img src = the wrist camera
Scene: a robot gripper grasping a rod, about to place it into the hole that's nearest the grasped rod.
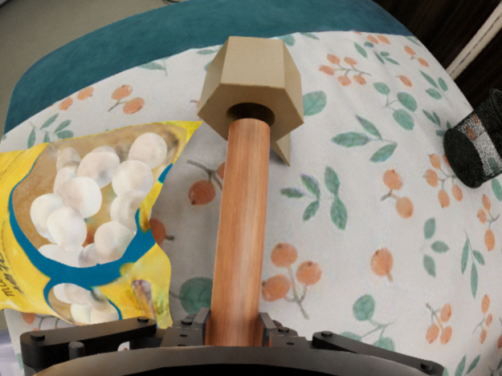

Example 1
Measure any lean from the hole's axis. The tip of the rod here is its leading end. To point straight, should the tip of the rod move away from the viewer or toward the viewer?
away

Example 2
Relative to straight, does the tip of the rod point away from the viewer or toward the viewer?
toward
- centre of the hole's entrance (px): [250, 118]

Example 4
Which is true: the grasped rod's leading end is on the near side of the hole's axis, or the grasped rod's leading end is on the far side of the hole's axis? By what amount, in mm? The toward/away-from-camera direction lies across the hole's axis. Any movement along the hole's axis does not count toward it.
far side, 5.4 mm

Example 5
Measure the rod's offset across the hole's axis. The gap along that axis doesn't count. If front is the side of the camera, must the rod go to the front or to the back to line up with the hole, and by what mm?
To the front, 5.4 mm.
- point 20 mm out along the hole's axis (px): [248, 144]
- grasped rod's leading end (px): [250, 128]
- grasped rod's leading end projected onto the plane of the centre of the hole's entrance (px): [250, 123]
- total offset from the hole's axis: 5.4 mm
